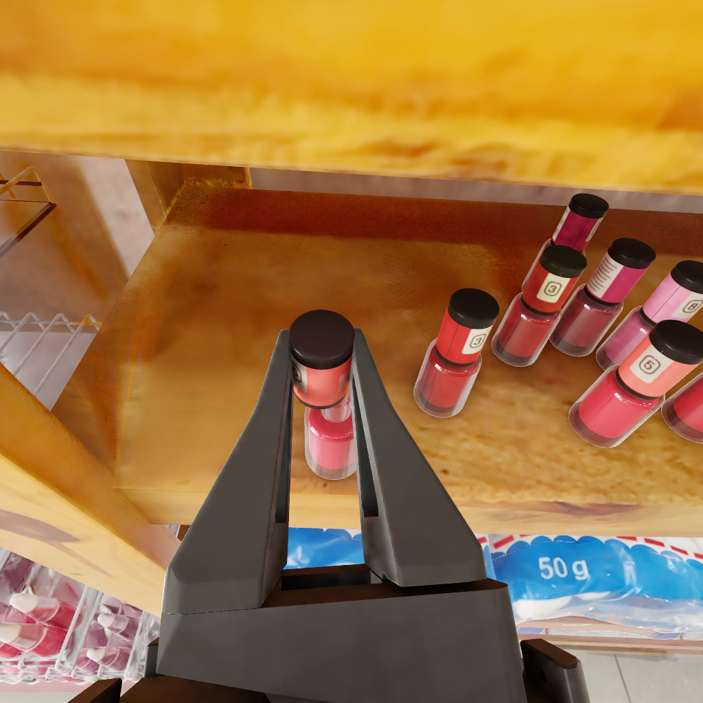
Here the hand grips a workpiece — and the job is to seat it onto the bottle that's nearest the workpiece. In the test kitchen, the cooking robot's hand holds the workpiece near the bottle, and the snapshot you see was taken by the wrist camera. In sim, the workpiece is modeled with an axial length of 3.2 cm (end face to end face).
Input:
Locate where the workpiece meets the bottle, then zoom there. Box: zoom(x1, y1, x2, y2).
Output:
zoom(250, 260, 410, 420)
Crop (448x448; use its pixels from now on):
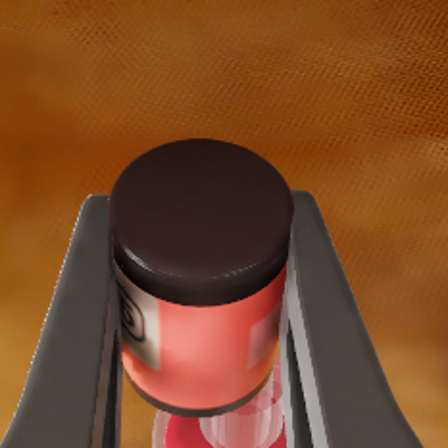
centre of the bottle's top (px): (243, 377)
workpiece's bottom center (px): (198, 349)
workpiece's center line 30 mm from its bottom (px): (201, 212)
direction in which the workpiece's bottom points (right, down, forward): [-0.08, 0.61, 0.79]
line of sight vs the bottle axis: 35°
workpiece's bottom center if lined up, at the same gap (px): (244, 338)
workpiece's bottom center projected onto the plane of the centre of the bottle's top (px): (198, 388)
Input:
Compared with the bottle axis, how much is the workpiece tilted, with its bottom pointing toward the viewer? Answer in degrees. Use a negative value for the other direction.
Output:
-4
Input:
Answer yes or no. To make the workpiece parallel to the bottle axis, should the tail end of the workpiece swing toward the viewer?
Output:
no
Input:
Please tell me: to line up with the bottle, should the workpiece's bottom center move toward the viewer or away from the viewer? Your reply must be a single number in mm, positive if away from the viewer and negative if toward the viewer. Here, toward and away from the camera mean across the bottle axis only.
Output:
2.1
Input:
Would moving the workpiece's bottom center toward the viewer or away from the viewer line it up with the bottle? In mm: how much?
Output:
away, 2.1 mm
